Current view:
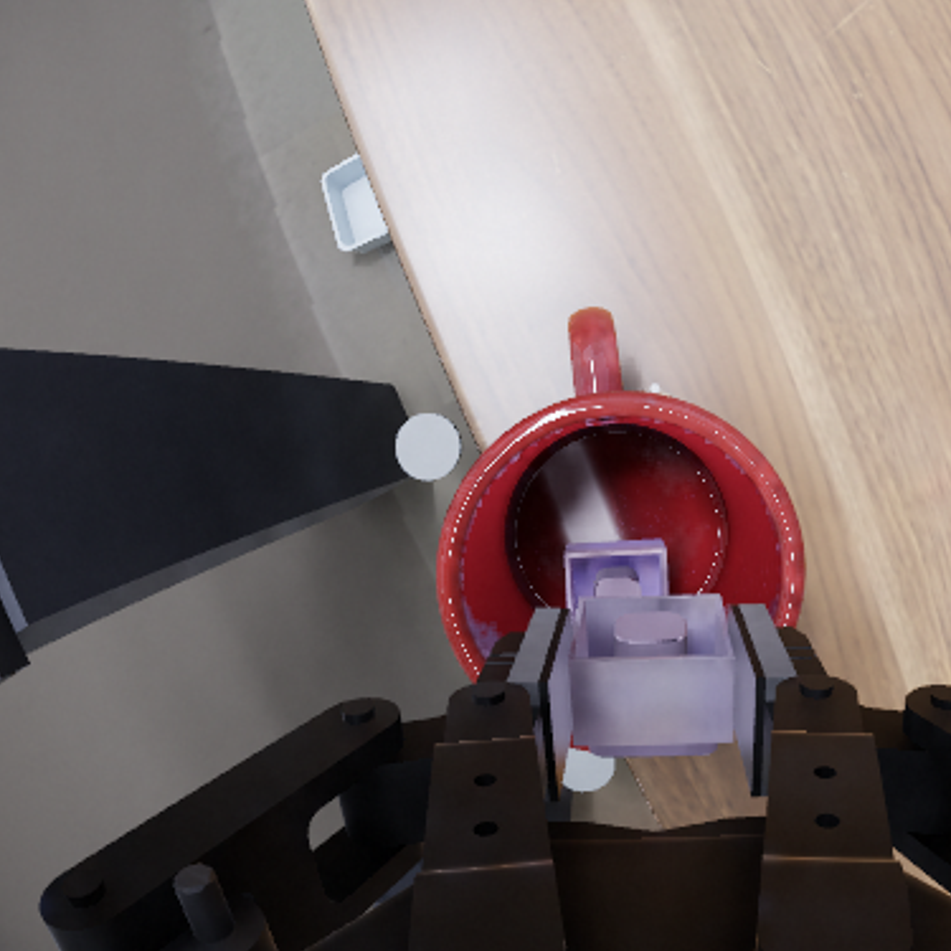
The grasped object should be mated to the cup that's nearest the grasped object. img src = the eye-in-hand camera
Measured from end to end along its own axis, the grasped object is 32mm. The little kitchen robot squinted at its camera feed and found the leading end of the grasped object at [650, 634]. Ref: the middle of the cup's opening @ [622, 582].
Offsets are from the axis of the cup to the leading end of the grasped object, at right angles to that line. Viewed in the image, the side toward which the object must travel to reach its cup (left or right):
Left
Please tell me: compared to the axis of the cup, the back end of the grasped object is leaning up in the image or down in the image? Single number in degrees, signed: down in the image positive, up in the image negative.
+9
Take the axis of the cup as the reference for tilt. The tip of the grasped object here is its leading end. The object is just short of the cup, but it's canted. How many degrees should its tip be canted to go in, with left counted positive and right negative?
+3°
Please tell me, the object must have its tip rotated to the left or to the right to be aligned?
To the left.
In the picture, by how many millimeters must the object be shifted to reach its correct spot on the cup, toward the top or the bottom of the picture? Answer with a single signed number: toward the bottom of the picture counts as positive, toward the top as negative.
-9.0 mm
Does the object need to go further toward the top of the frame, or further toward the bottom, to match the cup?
Further toward the top
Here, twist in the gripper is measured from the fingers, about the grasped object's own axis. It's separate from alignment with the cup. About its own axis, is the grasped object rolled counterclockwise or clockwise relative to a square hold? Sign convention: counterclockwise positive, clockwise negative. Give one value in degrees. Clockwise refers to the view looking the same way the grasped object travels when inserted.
0
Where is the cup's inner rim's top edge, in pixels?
[620, 412]
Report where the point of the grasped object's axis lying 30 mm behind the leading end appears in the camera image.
[652, 699]
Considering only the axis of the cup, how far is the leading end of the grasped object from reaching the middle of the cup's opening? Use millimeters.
Can't tell exactly when looking along the axis: roughly 12 to 32 mm. A look from the side would settle it.
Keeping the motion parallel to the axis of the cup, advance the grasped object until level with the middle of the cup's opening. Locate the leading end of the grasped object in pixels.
[647, 617]
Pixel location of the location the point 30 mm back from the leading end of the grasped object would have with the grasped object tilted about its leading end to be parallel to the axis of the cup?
[660, 678]
